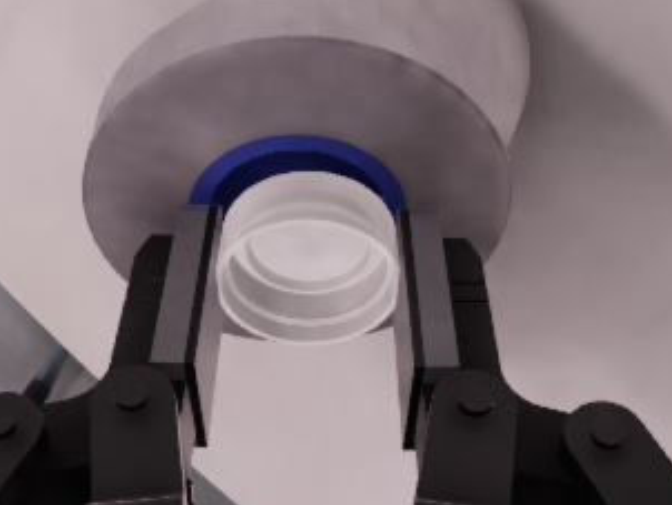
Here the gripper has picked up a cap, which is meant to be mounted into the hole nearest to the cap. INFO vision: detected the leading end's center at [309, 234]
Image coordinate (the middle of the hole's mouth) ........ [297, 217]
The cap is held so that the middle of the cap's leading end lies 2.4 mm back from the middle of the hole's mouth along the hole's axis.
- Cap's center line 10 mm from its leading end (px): [308, 274]
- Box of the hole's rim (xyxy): [208, 150, 386, 274]
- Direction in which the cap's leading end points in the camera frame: [0.01, -0.65, 0.76]
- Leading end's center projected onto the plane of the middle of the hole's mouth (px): [308, 224]
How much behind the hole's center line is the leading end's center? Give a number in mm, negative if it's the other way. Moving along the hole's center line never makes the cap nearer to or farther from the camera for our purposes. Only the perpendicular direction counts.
2.1
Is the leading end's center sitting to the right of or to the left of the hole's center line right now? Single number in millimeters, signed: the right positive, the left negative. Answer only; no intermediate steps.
2.2
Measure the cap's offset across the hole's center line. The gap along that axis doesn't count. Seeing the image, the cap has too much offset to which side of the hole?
The right
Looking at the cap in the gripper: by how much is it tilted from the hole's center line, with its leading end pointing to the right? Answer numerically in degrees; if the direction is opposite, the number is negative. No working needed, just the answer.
1
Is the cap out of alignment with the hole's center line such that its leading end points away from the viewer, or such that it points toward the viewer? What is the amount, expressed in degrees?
3 degrees away
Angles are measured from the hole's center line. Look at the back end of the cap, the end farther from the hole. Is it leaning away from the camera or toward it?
Toward it
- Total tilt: 3 degrees
